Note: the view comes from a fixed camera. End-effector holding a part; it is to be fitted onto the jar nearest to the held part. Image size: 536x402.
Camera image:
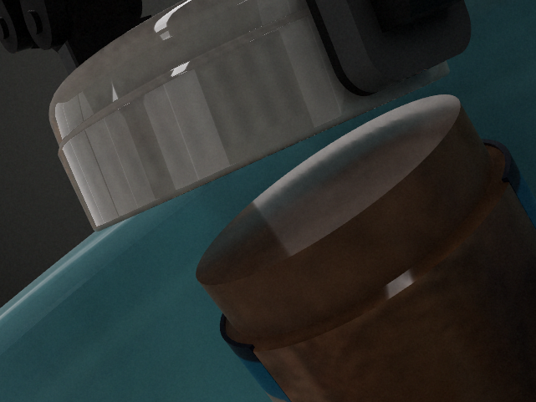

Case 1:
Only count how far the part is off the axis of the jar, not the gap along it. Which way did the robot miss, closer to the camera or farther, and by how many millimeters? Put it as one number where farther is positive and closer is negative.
-8.7 mm
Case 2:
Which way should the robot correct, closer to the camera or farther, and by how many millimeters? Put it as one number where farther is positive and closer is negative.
+8.7 mm
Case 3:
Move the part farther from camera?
Yes
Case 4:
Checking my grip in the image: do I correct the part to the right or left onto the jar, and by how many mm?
Right, 4.8 mm
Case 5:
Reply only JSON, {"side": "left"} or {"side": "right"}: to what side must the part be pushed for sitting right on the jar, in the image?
{"side": "right"}
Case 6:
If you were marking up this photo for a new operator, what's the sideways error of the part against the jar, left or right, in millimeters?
Left, 4.8 mm
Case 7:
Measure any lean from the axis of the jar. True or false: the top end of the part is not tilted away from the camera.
False
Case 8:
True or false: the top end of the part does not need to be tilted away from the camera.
True
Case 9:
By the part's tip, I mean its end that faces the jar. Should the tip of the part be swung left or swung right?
It should be swung right.
